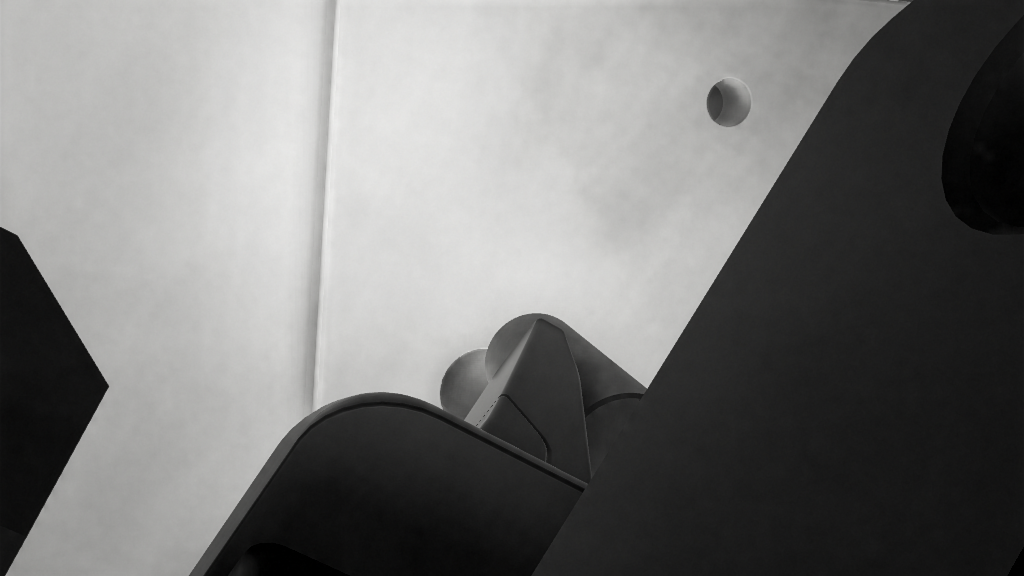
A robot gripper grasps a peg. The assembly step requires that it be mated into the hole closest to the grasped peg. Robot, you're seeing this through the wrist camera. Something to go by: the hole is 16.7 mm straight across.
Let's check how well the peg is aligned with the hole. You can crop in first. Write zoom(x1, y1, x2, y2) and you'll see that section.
zoom(320, 130, 710, 520)
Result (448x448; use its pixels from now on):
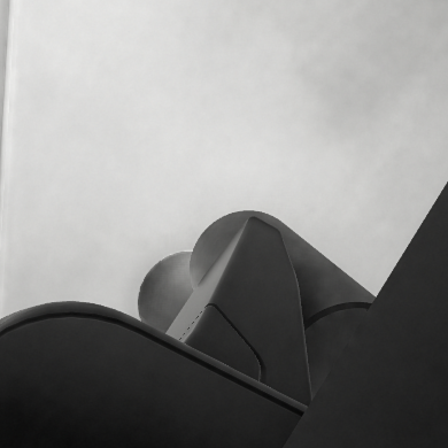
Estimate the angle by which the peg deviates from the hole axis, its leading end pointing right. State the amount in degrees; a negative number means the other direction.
0
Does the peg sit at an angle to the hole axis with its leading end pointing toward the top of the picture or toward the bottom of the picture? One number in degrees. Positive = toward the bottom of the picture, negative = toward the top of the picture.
-1
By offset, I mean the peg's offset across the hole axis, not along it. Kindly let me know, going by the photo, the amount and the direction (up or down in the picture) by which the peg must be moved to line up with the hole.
Down, 13.2 mm
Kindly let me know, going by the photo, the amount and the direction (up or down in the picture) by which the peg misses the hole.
Up, 13.2 mm
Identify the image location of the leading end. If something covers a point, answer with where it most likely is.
(245, 266)
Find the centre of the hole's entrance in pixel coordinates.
(188, 300)
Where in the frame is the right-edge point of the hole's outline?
(238, 298)
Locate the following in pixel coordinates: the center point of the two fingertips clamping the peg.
(294, 287)
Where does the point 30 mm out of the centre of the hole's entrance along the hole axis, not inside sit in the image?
(226, 351)
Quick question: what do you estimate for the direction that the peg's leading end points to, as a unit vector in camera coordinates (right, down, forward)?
[-0.21, -0.17, 0.96]
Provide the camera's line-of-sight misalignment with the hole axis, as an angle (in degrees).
18 degrees
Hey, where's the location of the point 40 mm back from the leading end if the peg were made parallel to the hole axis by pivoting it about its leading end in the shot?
(327, 345)
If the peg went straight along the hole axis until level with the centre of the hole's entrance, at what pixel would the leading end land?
(200, 222)
